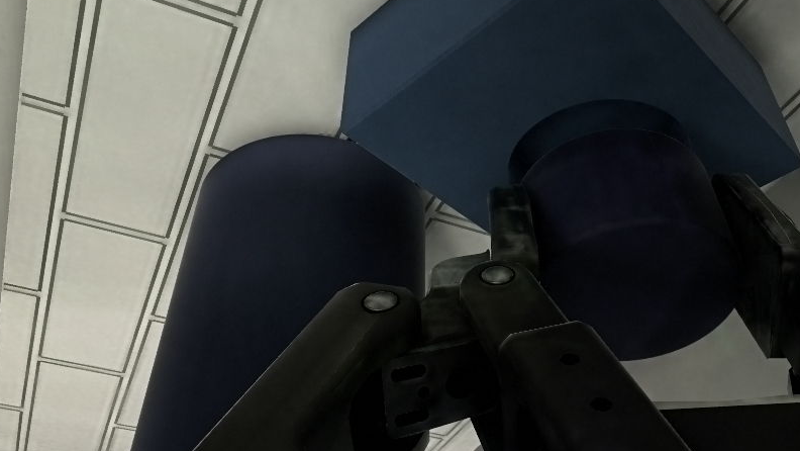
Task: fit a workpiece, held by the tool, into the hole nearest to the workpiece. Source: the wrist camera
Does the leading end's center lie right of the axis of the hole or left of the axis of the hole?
Right
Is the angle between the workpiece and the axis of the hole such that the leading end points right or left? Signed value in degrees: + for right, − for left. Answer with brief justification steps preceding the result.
Leading end at (609, 202)
20 mm back along its center line: (626, 270)
If it were straight, that would be at (624, 276)
The difference has a component of 2.8 px right
At about 5.08 px/mm, that's 2.8 / 5.08 = 0.6 mm
Its tail end leans asin(0.6 / 20) = 2° that way, so its leading end points left
Answer: -2
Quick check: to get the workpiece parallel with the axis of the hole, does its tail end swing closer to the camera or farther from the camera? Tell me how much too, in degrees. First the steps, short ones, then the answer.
If it were straight, the workpiece would be seen about 50° from end-on
It's seen about 45° from end-on
Its tail end leans 50 - 45 = 5° closer to the camera, so its leading end points farther from the camera
Answer: Farther, 5°
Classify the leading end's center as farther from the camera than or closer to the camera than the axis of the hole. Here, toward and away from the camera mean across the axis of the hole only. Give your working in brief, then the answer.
Leading end at (609, 202), hole at (598, 167)
Gap along the axis ≈ 15.8 mm
Pushed straight in, it lands at (599, 150)
Its miss has a component of 16.1 px closer to the camera
Scale that way ≈ 2.89 px/mm
Offset = 16.1 / 2.89 = 5.6 mm
Answer: Closer
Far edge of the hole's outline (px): (610, 222)
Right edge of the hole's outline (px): (691, 149)
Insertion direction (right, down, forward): [-0.01, -0.73, 0.68]
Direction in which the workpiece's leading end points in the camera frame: [-0.01, -0.66, 0.75]
